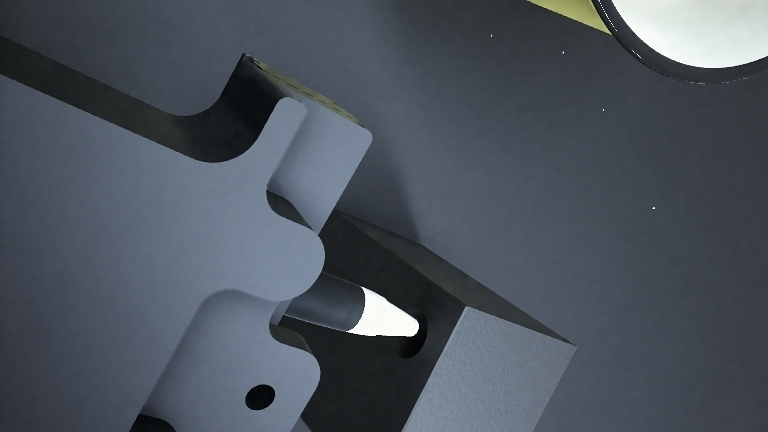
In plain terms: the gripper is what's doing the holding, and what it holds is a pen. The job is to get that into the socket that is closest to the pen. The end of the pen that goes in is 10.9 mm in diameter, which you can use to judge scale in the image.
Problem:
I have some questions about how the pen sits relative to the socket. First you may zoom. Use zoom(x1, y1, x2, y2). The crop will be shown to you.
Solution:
zoom(300, 212, 520, 432)
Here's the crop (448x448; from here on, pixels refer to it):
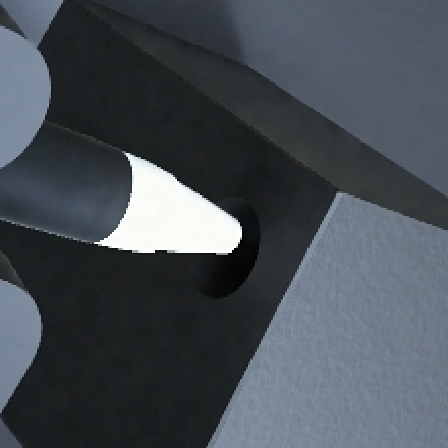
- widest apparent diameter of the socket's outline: 105 px
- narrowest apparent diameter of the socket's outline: 67 px
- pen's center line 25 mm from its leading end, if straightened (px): (56, 178)
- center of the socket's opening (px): (223, 247)
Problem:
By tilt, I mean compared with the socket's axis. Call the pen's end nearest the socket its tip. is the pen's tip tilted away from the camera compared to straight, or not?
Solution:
no
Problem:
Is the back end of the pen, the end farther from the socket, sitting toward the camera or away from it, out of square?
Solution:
Away from it
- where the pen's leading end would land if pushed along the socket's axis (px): (250, 242)
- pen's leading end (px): (231, 236)
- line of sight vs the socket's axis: 50°
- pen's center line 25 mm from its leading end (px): (52, 179)
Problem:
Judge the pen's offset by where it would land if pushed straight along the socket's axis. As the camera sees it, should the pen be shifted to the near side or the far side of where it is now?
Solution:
the far side
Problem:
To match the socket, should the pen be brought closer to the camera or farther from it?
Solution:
Farther
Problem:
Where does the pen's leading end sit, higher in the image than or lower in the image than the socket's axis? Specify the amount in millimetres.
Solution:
higher, 1.5 mm
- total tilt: 2°
